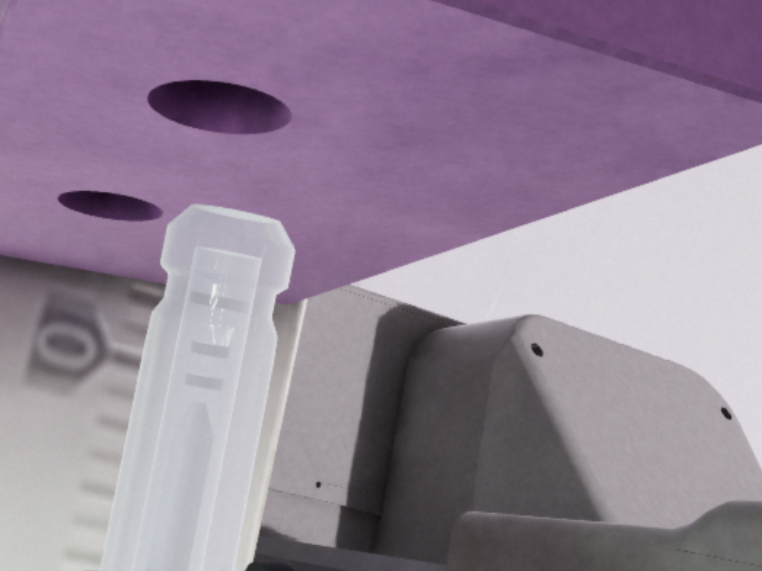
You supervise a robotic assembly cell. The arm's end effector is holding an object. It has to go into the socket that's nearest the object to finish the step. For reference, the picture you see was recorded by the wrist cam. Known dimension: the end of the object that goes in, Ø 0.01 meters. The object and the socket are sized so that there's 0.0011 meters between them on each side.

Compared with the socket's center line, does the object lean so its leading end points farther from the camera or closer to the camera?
closer
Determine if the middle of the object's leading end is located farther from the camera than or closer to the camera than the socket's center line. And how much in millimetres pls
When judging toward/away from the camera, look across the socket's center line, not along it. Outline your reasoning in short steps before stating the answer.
Leading end at (236, 214), socket at (219, 108)
Gap along the axis ≈ 10.5 mm
Pushed straight in, it lands at (251, 87)
Its miss has a component of 25.6 px closer to the camera
Scale that way ≈ 4.4 px/mm
Offset = 25.6 / 4.4 = 5.8 mm
Answer: 5.8 mm closer
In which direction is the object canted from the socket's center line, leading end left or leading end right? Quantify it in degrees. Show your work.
Leading end at (236, 214)
20 mm back along its center line: (186, 470)
If it were straight, that would be at (205, 476)
The difference has a component of 19.9 px left
At about 13.44 px/mm, that's 19.9 / 13.44 = 1.5 mm
Its tail end leans asin(1.5 / 20) = 4° that way, so its leading end points right
Answer: 4° right
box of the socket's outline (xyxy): [147, 80, 292, 134]
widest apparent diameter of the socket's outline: 146 px
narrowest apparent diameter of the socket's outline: 50 px
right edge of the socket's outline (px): (291, 118)
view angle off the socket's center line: 70°
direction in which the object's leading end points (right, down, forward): [0.19, -0.98, 0.05]
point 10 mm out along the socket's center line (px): (206, 222)
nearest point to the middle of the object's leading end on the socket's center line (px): (205, 228)
